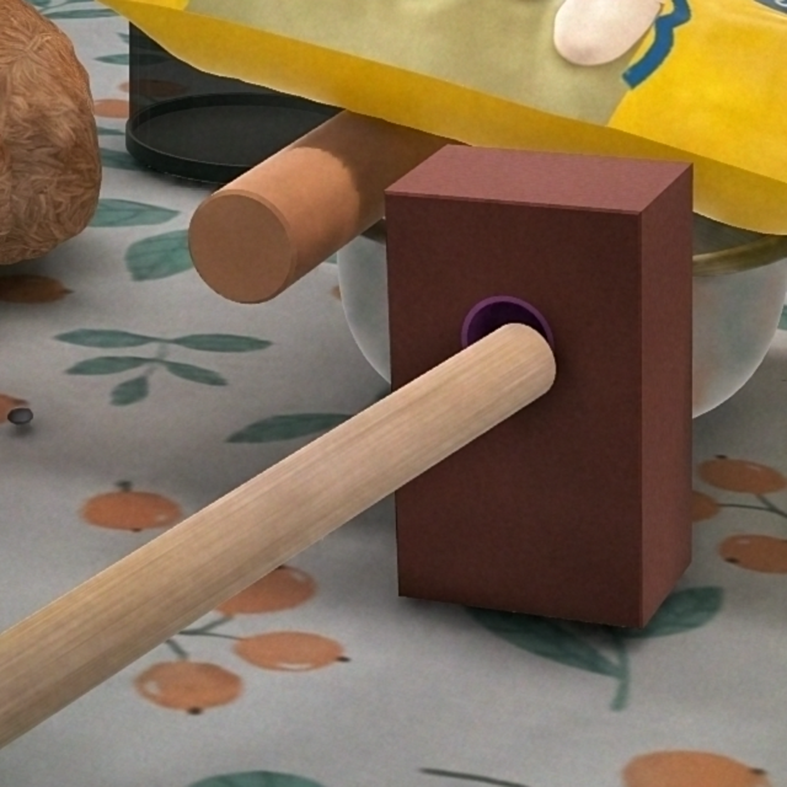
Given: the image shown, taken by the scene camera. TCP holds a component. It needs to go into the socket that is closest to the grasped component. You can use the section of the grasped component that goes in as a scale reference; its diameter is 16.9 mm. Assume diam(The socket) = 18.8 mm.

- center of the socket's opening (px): (507, 342)
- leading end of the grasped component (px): (524, 359)
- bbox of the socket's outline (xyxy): [467, 301, 548, 384]
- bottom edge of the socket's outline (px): (506, 383)
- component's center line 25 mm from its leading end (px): (458, 400)
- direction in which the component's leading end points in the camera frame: [0.58, -0.36, 0.73]
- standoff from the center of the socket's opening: 4.1 mm
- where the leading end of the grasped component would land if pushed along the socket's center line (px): (531, 352)
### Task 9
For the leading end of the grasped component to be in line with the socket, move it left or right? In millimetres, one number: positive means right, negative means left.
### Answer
-5.4
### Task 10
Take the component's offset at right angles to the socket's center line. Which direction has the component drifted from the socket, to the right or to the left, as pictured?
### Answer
It has drifted to the right.
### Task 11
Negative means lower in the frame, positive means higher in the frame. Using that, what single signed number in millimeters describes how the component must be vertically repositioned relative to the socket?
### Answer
+1.6 mm
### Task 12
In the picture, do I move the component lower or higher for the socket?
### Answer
Move it higher in the picture.
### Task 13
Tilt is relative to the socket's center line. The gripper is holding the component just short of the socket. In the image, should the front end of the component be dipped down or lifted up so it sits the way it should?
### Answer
down
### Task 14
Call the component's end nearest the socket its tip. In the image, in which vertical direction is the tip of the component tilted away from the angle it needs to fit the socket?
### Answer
Up
